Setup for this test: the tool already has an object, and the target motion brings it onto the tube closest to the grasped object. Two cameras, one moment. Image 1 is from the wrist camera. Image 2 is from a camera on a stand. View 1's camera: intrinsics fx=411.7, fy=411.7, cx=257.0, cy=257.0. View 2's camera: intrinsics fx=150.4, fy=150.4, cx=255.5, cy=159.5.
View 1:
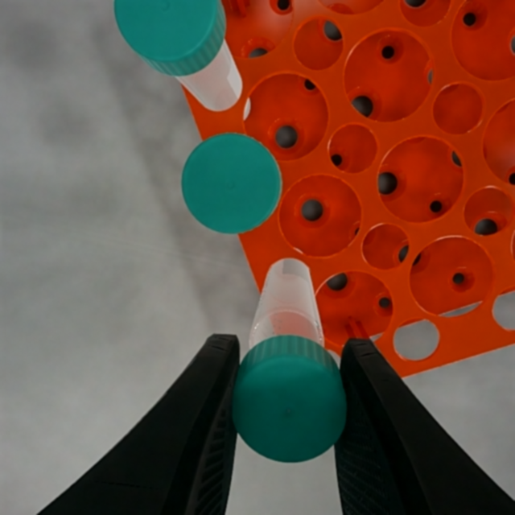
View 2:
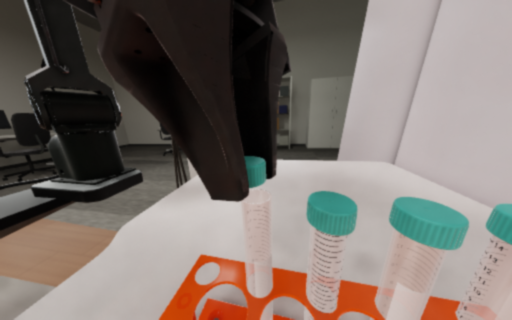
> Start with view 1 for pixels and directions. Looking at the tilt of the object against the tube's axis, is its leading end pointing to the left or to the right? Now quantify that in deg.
0°
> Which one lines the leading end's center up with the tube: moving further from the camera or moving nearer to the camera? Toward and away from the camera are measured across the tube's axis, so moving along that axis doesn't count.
nearer
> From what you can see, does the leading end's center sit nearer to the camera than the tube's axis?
no
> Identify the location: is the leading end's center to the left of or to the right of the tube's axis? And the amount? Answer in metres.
right, 0.001 m
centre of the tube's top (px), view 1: (286, 342)
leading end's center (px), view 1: (288, 384)
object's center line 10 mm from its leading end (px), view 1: (288, 410)
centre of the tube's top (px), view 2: (256, 196)
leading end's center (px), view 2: (246, 179)
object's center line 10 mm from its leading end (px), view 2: (245, 161)
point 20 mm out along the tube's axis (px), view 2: (254, 159)
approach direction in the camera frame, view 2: [0.03, 0.96, 0.27]
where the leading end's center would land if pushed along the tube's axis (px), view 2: (246, 193)
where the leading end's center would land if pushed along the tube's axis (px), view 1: (288, 367)
